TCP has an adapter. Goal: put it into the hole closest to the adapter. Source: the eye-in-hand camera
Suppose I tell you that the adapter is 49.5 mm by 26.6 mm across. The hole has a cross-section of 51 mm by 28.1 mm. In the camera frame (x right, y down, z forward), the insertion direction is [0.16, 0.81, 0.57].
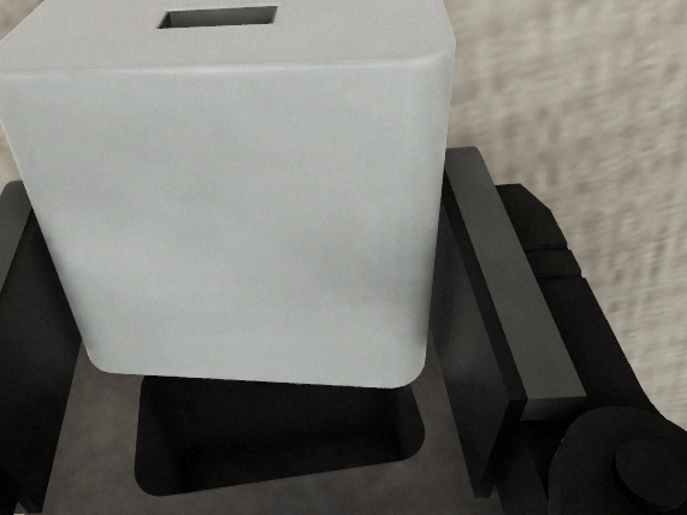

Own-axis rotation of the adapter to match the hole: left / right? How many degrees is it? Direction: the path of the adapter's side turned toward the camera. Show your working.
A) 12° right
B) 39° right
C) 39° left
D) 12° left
Across its leading end, its midline runs from (222, 373) to (303, 378)
Matched to the hole, that would run from (222, 380) to (303, 371)
So it's rolled about 12° left
So: A
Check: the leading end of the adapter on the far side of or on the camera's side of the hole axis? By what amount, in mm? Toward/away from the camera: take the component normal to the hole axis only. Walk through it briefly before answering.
Leading end at (262, 376), hole at (272, 404)
Gap along the axis ≈ 11.3 mm
Pushed straight in, it lands at (271, 414)
Its miss has a component of 9.4 px towards the camera
Scale that way ≈ 4.83 px/mm
Offset = 9.4 / 4.83 = 1.9 mm
So: Camera's side, 1.9 mm
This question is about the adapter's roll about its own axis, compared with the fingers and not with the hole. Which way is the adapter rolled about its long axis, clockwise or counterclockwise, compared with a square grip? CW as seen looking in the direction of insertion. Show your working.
Across its leading end, its midline runs from (222, 373) to (303, 378)
Square in the fingers, that would run from (222, 378) to (303, 373)
So it's rolled about 7° clockwise
So: Clockwise
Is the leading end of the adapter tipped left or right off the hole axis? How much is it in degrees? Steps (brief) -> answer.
Leading end at (262, 376)
50 mm back along its center line: (229, 128)
If it were straight, that would be at (206, 131)
The difference has a component of 23.2 px right
At about 7.91 px/mm, that's 23.2 / 7.91 = 2.9 mm
Its back end leans asin(2.9 / 50) = 3° that way, so its leading end points left
So: Left, 3°
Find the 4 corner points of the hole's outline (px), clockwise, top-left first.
(142, 363), (390, 324), (434, 455), (131, 501)
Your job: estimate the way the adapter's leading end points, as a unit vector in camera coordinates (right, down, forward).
[0.10, 0.82, 0.57]
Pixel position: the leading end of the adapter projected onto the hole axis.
(263, 366)
